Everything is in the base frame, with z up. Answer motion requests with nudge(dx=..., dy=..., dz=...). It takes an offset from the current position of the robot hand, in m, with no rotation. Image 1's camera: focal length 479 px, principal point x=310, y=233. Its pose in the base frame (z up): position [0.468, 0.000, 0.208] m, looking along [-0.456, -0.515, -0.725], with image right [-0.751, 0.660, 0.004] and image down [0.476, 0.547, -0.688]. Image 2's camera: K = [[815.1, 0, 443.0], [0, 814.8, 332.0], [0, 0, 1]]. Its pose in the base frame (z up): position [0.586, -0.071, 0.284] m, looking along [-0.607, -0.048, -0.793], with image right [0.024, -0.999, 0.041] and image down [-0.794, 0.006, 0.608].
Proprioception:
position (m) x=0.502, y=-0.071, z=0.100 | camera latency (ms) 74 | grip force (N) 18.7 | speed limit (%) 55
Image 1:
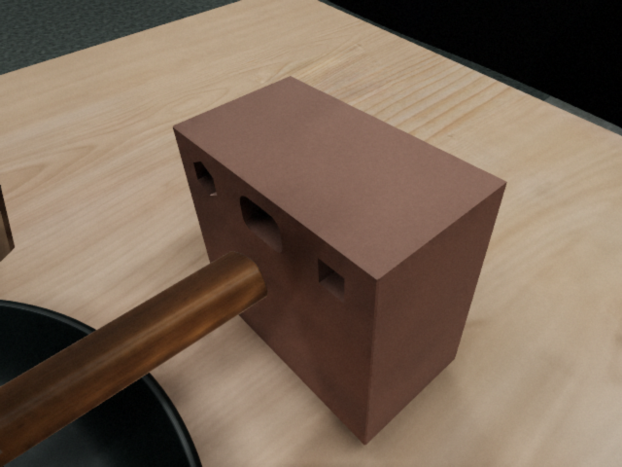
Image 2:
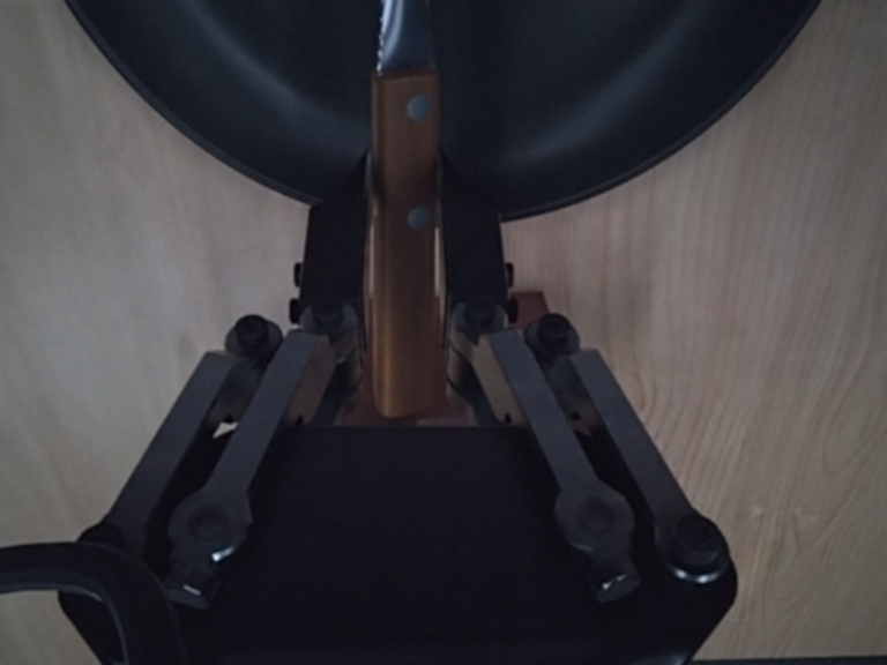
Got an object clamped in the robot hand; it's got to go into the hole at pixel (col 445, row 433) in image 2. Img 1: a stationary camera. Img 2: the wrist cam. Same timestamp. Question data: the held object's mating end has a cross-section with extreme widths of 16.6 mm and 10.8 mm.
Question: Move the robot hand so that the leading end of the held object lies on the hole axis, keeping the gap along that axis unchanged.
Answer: nudge(dx=0.000, dy=-0.012, dz=0.000)

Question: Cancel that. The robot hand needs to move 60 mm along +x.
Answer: nudge(dx=0.060, dy=0.000, dz=0.000)
